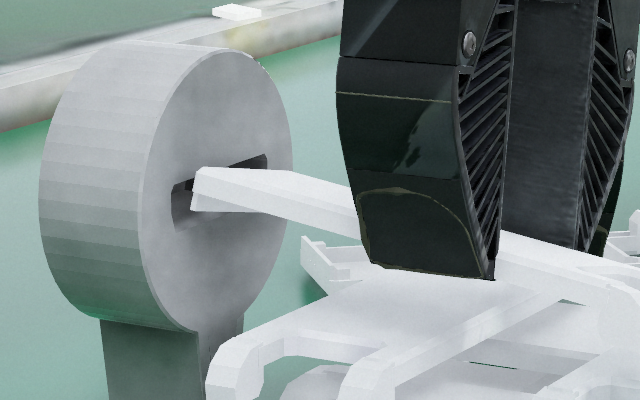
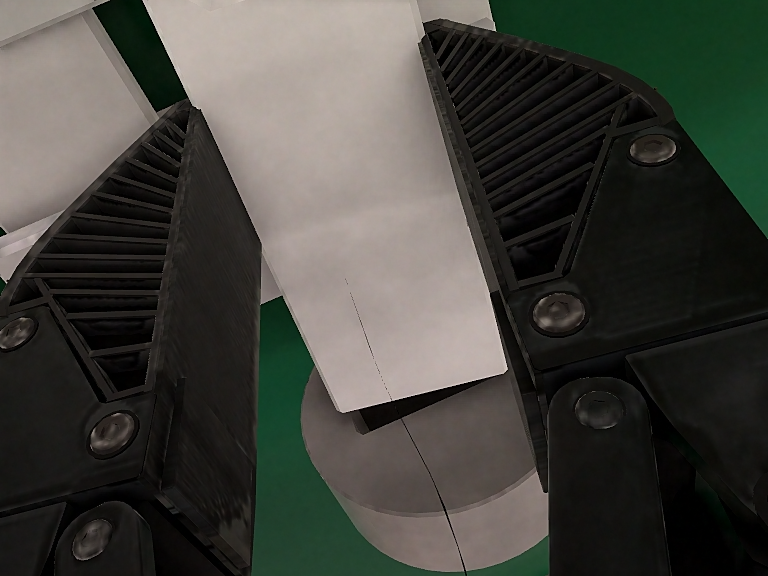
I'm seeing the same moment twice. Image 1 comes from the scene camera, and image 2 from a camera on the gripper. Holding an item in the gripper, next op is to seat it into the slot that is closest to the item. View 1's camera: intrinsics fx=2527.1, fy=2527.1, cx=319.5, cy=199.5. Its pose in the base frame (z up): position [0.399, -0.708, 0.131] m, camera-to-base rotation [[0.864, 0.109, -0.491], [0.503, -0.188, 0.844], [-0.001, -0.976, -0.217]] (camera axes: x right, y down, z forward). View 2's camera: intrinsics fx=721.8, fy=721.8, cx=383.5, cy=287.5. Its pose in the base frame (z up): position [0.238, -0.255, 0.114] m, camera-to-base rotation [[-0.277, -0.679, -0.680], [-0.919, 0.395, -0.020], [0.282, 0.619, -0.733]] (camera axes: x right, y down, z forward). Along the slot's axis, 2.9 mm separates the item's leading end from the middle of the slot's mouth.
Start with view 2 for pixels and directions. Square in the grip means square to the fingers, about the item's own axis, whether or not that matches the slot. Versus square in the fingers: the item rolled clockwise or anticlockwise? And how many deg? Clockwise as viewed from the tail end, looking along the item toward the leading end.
1 degree clockwise

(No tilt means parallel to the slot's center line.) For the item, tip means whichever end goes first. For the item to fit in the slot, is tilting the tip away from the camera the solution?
Yes

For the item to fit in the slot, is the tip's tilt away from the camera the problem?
No

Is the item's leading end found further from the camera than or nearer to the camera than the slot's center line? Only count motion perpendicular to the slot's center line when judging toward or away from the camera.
nearer

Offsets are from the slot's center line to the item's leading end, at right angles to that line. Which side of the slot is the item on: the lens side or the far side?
the lens side

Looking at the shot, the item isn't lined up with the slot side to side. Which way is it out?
Left

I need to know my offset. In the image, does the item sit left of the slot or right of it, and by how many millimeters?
Left of it, 2 mm

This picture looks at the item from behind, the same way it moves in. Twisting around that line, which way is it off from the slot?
Clockwise.

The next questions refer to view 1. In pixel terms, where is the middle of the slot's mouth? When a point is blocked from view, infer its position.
(220, 192)

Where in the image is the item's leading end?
(237, 189)

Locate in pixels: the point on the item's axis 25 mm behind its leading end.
(335, 216)

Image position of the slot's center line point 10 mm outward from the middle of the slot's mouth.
(260, 197)

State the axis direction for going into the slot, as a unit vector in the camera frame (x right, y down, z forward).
[-0.86, -0.11, 0.49]

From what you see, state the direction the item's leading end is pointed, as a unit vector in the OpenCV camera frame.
[-0.84, -0.24, 0.49]

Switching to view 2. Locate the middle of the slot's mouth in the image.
(432, 382)

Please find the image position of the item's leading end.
(421, 381)

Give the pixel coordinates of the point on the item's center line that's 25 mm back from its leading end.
(389, 292)

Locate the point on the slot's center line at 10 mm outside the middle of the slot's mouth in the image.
(421, 354)

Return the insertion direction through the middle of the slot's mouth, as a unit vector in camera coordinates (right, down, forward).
[0.28, 0.68, 0.68]

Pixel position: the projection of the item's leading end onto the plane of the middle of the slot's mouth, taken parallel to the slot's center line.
(424, 389)

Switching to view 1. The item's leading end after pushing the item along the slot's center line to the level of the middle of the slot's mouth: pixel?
(226, 187)

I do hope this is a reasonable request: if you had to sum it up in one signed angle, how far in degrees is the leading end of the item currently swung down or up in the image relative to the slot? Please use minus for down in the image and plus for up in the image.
+7°

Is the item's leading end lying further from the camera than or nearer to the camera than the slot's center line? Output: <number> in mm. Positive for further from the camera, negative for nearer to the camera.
+2

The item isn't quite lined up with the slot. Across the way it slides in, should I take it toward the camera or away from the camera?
toward
